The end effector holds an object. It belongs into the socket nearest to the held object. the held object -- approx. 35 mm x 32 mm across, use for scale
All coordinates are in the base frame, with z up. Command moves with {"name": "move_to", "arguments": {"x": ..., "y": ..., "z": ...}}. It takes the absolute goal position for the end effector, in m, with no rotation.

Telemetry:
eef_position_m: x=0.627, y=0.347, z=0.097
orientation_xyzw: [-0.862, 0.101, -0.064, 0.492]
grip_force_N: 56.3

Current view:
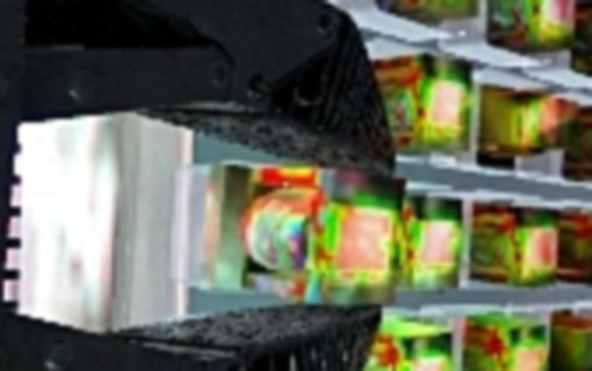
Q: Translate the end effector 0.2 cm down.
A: {"name": "move_to", "arguments": {"x": 0.627, "y": 0.347, "z": 0.095}}

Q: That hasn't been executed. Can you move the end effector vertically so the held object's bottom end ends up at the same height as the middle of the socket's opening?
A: {"name": "move_to", "arguments": {"x": 0.627, "y": 0.347, "z": 0.078}}
